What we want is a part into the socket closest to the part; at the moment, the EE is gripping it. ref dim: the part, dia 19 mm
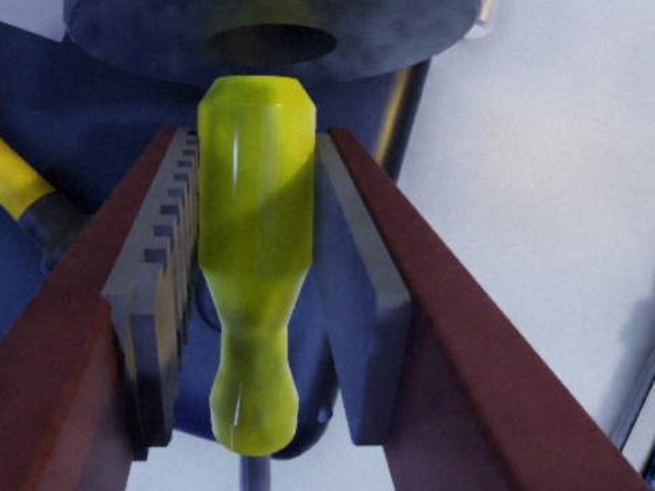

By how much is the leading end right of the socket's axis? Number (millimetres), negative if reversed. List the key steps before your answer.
Leading end at (256, 79), socket at (269, 48)
Gap along the axis ≈ 4.6 mm
Pushed straight in, it lands at (256, 51)
Its miss has a component of 13.6 px left
Scale that way ≈ 6.27 px/mm
Offset = 13.6 / 6.27 = 2.2 mm
Final answer: -2.2
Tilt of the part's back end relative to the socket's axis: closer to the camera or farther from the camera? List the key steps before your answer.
If it were straight, the part would be seen about 76° from end-on
It's seen about 84° from end-on
Its back end leans 84 - 76 = 8° farther from the camera, so its leading end points closer to the camera
Final answer: Farther
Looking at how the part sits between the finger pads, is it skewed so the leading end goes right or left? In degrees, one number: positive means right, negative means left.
0
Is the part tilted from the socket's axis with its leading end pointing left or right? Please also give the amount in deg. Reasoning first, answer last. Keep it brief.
Leading end at (256, 79)
50 mm back along its center line: (255, 380)
If it were straight, that would be at (262, 402)
The difference has a component of 8.0 px left
At about 6.26 px/mm, that's 8.0 / 6.26 = 1.3 mm
Its back end leans asin(1.3 / 50) = 1° that way, so its leading end points right
Final answer: 1° right
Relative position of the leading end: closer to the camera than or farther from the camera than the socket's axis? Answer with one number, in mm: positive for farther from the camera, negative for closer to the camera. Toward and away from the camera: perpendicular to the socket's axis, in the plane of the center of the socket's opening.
1.7
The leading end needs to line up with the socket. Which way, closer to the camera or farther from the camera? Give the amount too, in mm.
1.7 mm closer
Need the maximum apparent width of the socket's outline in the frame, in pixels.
134
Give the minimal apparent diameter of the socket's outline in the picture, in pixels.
42
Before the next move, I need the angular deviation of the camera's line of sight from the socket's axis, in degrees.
72
